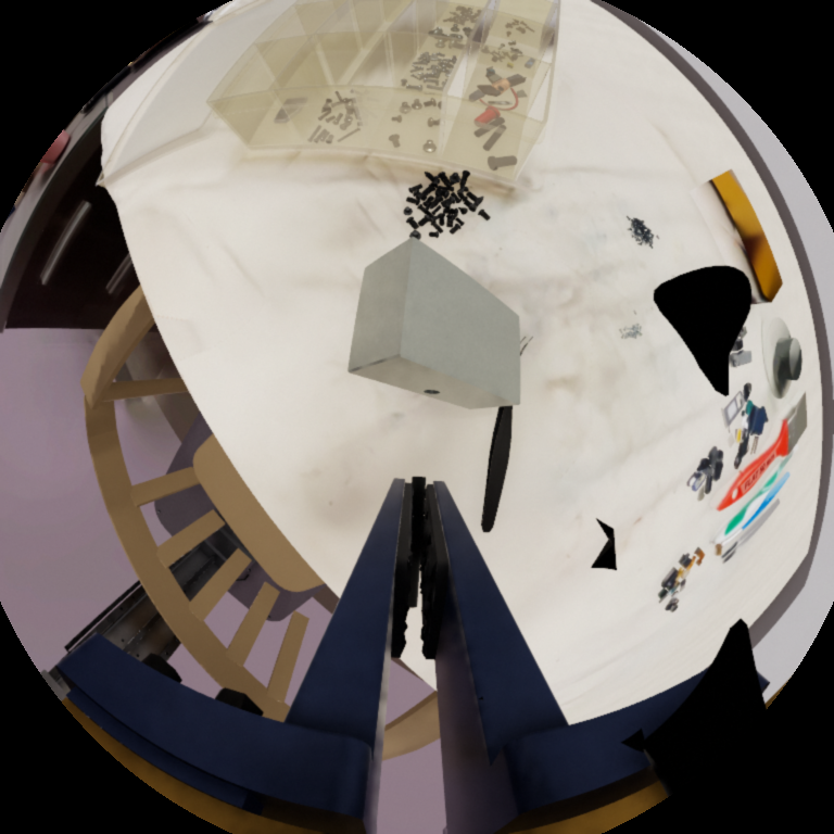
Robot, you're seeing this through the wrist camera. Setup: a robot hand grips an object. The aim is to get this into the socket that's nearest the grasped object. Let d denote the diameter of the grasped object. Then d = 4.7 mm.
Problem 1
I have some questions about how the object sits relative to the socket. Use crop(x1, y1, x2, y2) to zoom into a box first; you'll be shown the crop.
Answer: crop(270, 320, 530, 580)
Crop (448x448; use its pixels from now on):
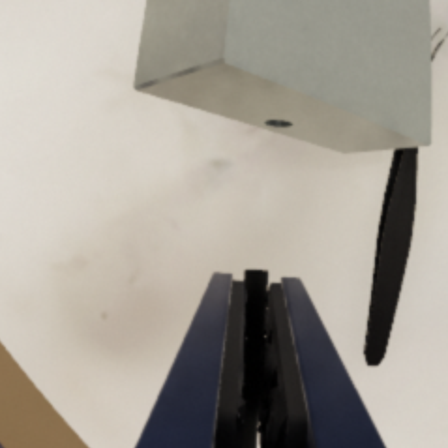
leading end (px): [256, 270]
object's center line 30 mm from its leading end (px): [246, 421]
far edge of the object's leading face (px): [256, 271]
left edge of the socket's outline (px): [264, 122]
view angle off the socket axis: 76°
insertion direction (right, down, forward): [0.08, -0.98, 0.16]
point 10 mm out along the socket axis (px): [274, 172]
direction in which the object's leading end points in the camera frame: [0.07, -0.97, 0.25]
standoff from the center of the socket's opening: 29.6 mm
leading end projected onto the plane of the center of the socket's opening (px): [268, 122]
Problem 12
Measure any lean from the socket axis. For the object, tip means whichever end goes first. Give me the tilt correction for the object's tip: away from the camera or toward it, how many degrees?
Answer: Toward the camera, 5°
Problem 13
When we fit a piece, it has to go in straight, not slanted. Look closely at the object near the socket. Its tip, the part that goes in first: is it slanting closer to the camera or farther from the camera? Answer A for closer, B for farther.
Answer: B
